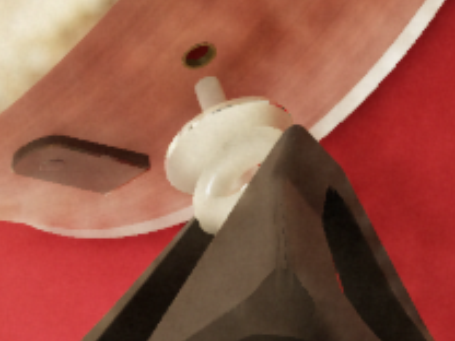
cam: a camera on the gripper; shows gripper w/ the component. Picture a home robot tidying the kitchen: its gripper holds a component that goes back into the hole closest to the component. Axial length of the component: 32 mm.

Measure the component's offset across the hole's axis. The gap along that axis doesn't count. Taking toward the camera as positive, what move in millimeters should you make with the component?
7 mm
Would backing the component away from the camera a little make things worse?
Yes
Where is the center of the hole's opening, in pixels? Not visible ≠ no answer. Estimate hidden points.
(199, 56)
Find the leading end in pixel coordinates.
(207, 85)
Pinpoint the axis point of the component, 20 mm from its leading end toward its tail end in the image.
(237, 165)
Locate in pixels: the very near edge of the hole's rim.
(196, 48)
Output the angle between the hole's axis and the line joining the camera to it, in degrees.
54 deg
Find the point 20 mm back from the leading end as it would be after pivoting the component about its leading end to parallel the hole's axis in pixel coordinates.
(240, 167)
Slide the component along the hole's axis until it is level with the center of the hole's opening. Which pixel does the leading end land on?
(203, 75)
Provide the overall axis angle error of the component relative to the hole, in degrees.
4 deg
